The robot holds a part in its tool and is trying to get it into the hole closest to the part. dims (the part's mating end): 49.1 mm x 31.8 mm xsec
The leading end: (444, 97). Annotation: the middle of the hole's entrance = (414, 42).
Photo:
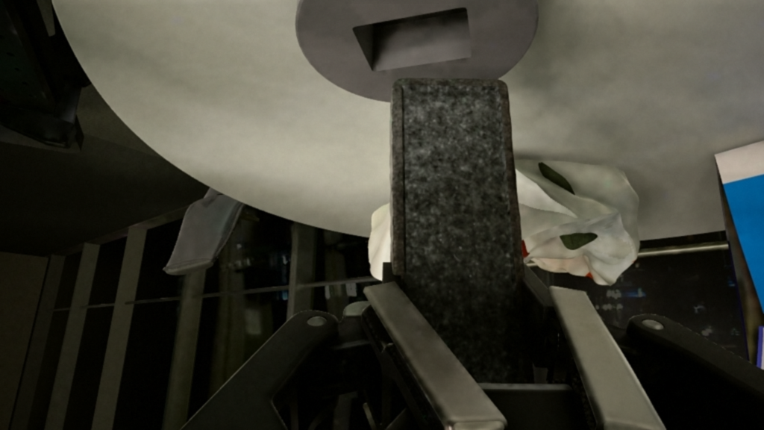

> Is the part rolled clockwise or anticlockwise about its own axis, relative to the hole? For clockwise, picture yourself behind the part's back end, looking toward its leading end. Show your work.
Across its leading end, its midline runs from (393, 96) to (494, 97)
Matched to the hole, that would run from (395, 104) to (495, 89)
So it's rolled about 16° clockwise
Answer: clockwise

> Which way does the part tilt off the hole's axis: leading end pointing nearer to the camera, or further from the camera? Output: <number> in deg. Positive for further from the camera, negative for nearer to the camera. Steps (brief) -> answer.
Leading end at (444, 97)
50 mm back along its center line: (448, 202)
If it were straight, that would be at (446, 202)
The difference has a component of 0.1 px further from the camera
At about 0.74 px/mm, that's 0.1 / 0.74 = 0.1 mm
Its back end leans asin(0.1 / 50) = 0° that way
Answer: 0

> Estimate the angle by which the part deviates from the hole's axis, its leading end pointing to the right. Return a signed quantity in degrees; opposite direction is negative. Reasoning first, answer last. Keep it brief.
Leading end at (444, 97)
50 mm back along its center line: (448, 202)
If it were straight, that would be at (446, 202)
The difference has a component of 2.2 px to the right
At about 2.41 px/mm, that's 2.2 / 2.41 = 0.9 mm
Its back end leans asin(0.9 / 50) = 1° that way, so its leading end points to the left
Answer: -1

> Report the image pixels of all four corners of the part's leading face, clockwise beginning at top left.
(395, 76), (504, 76), (485, 114), (392, 114)

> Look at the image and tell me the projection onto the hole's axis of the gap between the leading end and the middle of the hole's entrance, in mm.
30.4 mm

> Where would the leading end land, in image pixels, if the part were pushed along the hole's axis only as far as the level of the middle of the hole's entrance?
(442, 40)

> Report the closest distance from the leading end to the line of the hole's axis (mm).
13.3 mm
